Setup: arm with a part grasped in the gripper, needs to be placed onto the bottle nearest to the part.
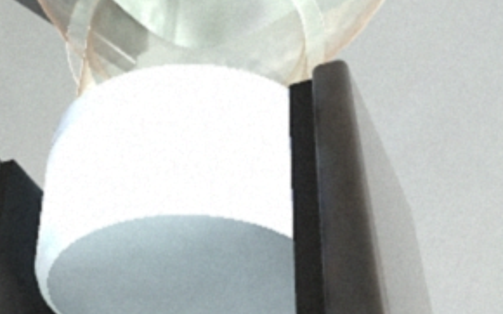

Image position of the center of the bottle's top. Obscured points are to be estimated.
(190, 139)

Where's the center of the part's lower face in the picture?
(191, 157)

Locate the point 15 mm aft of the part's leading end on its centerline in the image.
(189, 254)

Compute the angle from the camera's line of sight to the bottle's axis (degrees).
42

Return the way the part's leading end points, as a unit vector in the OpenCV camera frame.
[0.03, -0.76, 0.65]

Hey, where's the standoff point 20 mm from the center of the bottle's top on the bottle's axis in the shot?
(184, 250)

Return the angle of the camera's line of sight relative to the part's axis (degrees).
53

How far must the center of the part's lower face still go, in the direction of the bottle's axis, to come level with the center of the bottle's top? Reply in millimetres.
3.5 mm

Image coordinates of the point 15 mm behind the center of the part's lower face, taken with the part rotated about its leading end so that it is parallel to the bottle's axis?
(186, 241)

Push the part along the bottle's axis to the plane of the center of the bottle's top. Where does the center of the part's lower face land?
(192, 140)

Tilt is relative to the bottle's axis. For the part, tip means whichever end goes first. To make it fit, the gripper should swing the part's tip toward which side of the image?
Right

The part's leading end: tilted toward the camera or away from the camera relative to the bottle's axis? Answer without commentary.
Toward

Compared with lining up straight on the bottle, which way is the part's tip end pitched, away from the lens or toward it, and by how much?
Toward the lens, 10°
